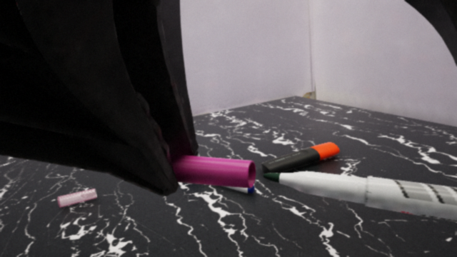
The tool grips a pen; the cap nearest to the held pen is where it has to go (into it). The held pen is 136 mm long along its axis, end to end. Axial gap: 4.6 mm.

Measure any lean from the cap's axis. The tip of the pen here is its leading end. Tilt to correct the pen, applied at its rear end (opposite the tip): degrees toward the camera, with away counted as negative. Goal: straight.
-3.3°

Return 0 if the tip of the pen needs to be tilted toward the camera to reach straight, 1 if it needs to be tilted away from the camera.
0

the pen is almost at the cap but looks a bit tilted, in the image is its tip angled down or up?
its tip is angled up.

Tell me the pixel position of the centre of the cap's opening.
(251, 174)

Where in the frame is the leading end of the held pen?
(263, 175)

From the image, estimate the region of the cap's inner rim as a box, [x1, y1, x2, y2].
[248, 162, 255, 186]

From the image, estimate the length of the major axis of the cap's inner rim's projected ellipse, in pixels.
24 px

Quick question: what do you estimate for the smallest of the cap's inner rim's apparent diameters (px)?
7 px

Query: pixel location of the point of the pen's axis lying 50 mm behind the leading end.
(415, 198)

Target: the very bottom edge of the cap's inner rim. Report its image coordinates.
(251, 186)

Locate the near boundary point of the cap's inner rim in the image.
(248, 174)

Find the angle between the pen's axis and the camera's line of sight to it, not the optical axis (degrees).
71.8°

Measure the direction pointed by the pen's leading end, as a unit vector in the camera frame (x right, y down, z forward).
[-0.90, -0.07, 0.44]

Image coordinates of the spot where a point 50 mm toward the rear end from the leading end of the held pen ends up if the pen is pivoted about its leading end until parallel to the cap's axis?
(413, 188)

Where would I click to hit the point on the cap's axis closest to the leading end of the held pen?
(263, 175)

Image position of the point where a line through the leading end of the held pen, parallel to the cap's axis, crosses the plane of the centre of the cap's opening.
(251, 174)

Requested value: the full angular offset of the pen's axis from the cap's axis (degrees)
4.9°
